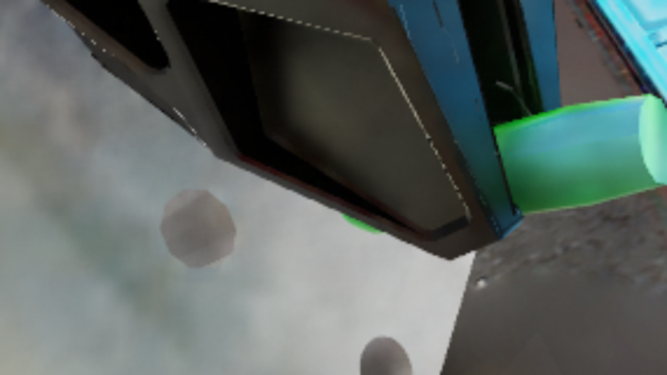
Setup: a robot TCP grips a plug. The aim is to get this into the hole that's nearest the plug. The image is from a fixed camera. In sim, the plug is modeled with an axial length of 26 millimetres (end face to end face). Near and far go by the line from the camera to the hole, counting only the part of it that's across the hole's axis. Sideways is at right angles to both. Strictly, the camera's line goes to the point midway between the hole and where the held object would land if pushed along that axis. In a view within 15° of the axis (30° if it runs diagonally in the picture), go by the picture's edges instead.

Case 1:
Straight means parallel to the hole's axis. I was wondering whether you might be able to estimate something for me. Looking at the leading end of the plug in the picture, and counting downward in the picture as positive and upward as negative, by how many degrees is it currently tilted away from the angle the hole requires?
-10.1°

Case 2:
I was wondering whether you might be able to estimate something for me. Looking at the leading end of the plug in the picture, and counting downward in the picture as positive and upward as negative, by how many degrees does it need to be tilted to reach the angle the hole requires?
+10.1°

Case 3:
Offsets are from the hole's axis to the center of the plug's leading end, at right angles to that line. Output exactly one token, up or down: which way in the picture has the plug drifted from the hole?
down

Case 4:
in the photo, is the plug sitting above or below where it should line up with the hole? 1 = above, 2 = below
2

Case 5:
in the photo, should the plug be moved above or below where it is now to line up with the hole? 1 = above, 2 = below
1

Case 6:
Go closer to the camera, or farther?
Closer.

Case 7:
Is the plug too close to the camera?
No.

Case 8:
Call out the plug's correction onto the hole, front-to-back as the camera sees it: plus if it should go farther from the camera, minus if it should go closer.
-1 mm
